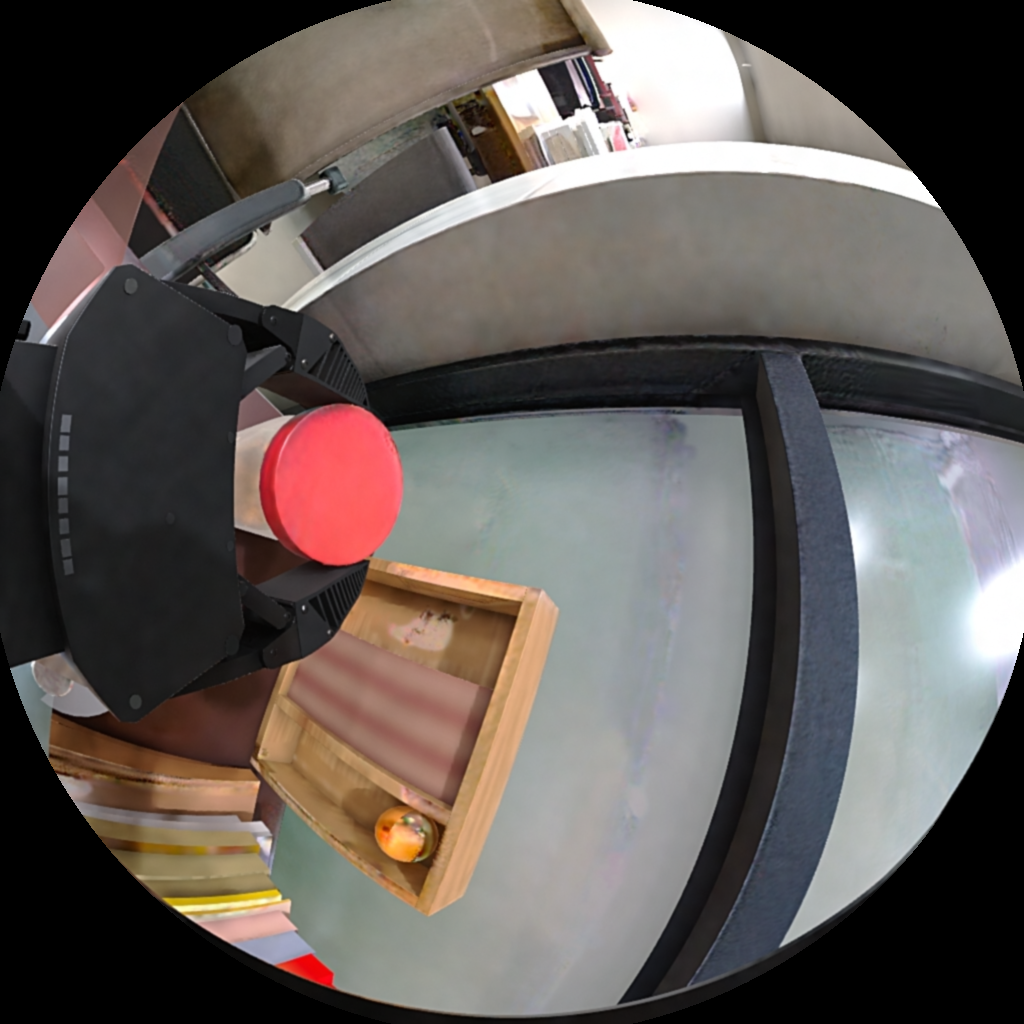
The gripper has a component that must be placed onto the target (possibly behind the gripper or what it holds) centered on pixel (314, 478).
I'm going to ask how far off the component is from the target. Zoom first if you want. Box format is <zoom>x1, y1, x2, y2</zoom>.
<zoom>210, 360, 430, 580</zoom>
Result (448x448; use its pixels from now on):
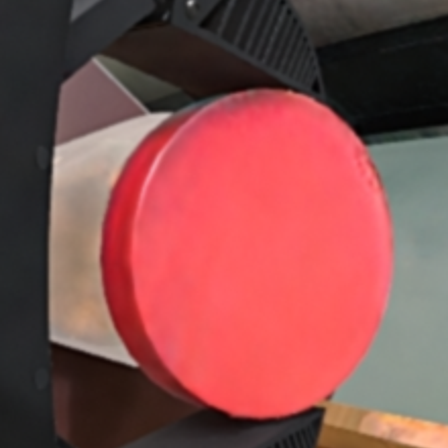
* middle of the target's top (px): [211, 240]
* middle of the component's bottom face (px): [241, 253]
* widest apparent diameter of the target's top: 252 px
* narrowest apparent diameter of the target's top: 206 px
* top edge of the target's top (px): [216, 113]
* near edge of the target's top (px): [98, 241]
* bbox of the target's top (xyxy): [100, 114, 306, 366]
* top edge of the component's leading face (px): [247, 97]
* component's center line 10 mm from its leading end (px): [264, 253]
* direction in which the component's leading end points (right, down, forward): [-0.88, -0.06, 0.47]
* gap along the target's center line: 20.3 mm
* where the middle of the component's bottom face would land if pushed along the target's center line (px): [198, 253]
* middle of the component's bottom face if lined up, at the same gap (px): [254, 239]
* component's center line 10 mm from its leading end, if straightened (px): [265, 253]
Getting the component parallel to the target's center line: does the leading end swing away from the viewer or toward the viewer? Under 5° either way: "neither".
neither
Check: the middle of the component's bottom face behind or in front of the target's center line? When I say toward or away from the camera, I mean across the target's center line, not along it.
in front
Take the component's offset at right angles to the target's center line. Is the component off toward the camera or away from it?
toward
